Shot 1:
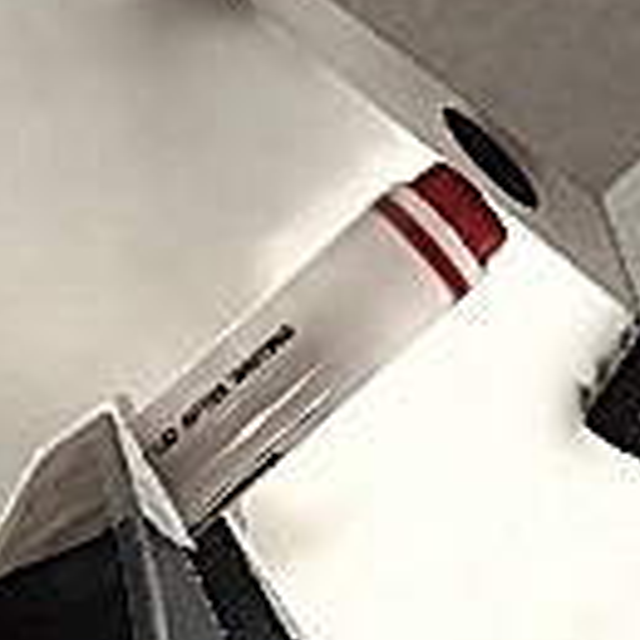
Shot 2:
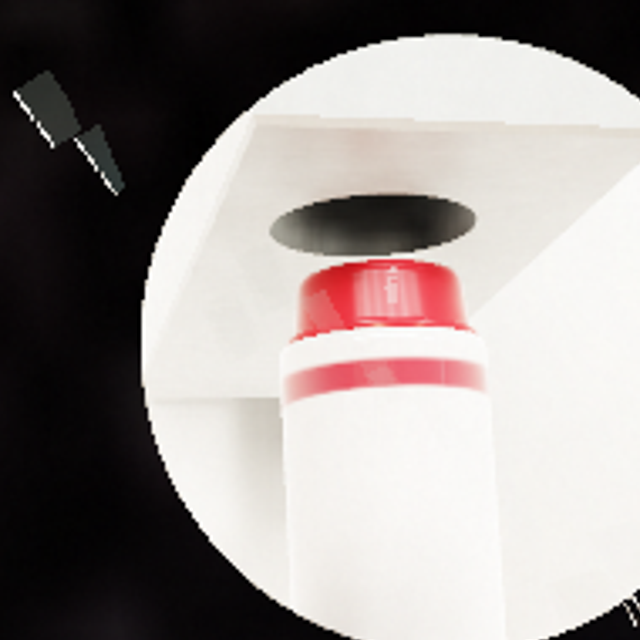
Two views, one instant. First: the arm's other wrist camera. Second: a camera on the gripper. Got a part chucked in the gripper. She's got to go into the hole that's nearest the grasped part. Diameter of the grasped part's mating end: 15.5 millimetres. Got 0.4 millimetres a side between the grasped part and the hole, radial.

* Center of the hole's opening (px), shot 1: [489, 158]
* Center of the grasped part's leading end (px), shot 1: [476, 199]
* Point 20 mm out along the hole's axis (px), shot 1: [366, 273]
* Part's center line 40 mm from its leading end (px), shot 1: [217, 431]
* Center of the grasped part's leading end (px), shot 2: [379, 276]
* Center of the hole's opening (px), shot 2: [373, 227]
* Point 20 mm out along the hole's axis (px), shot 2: [390, 479]
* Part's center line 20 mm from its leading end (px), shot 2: [395, 541]
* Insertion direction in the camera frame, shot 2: [-0.08, -0.97, 0.22]
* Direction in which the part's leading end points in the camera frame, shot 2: [-0.07, -0.98, 0.20]
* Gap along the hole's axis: 5 mm
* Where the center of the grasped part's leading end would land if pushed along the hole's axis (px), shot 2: [375, 213]
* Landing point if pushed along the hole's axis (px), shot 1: [507, 170]

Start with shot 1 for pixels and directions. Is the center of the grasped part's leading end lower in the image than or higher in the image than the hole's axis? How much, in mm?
Lower, 2 mm

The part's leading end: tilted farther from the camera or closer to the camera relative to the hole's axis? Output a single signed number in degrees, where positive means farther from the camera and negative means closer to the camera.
-1

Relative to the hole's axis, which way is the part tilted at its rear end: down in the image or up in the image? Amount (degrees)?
Up, 1°

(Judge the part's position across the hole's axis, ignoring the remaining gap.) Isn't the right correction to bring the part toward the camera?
No

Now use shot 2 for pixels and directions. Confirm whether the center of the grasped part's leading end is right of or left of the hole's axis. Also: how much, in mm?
0 mm

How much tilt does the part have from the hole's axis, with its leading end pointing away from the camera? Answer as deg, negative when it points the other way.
-1
